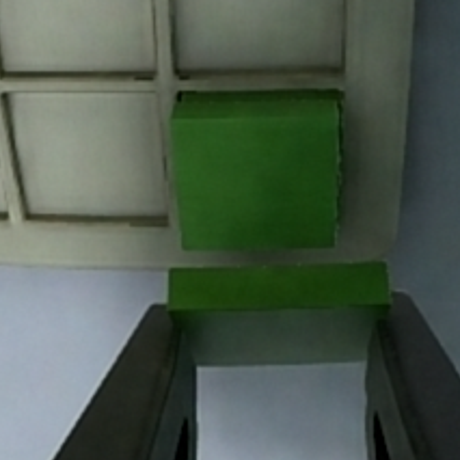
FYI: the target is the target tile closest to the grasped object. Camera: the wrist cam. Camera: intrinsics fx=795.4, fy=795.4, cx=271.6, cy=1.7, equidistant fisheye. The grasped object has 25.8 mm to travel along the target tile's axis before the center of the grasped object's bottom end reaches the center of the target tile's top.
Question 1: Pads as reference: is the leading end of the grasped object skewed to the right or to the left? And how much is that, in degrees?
0 degrees
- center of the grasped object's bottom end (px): (278, 301)
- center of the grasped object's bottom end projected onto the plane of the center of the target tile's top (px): (274, 187)
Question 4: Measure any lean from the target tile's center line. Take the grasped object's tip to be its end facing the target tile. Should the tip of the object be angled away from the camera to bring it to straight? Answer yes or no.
yes
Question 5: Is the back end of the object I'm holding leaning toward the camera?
No.
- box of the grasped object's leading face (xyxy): [167, 260, 388, 331]
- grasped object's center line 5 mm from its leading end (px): (279, 338)
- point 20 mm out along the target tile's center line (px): (256, 272)
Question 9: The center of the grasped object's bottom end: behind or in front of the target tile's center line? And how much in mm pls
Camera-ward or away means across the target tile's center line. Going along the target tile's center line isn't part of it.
0.0 mm
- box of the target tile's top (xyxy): [167, 114, 340, 252]
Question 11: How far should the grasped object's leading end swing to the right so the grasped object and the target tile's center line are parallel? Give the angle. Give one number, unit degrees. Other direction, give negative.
1
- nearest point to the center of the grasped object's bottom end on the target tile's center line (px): (256, 301)
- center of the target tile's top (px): (256, 188)
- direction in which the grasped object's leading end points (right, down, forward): [-0.03, -0.75, 0.66]
